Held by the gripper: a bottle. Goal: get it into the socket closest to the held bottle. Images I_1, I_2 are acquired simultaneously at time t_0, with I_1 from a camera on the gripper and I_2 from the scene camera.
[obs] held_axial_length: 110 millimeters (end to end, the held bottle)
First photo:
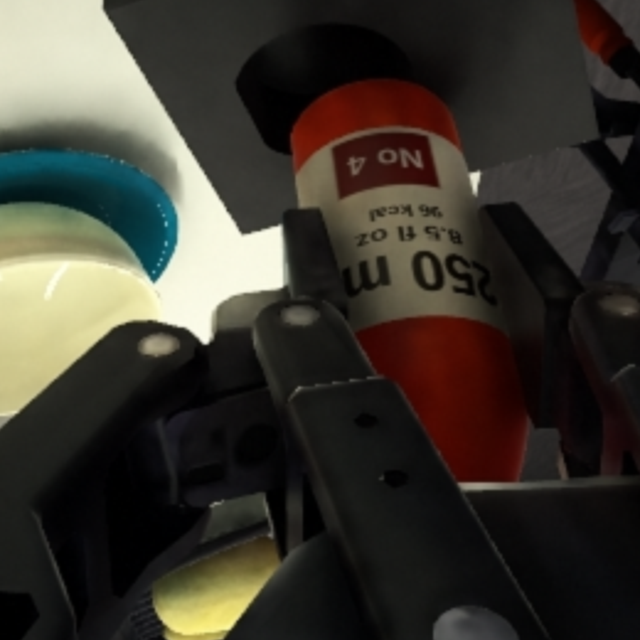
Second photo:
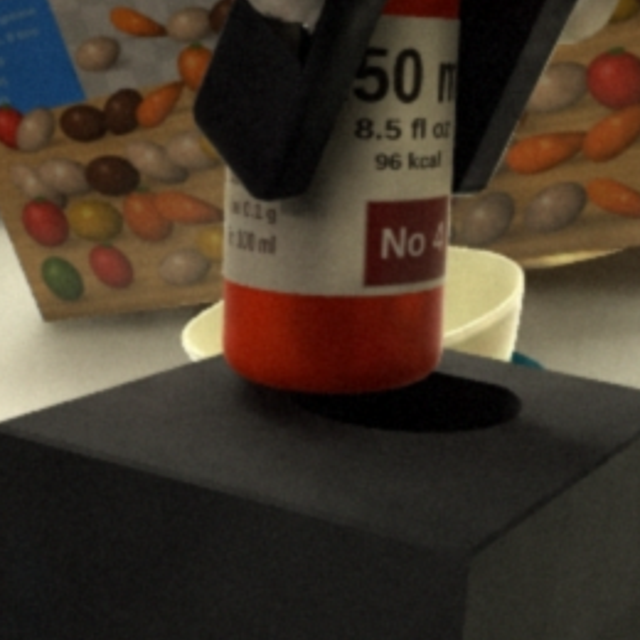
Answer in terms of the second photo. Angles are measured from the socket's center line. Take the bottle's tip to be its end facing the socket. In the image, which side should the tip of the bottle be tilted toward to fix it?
Left
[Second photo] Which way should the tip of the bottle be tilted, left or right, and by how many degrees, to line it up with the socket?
Left, 3 degrees
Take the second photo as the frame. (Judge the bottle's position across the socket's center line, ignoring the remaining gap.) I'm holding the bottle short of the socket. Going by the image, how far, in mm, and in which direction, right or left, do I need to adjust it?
11.2 mm, right
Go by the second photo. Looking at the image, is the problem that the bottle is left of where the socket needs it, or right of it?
It's left of it.
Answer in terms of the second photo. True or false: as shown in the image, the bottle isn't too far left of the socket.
False
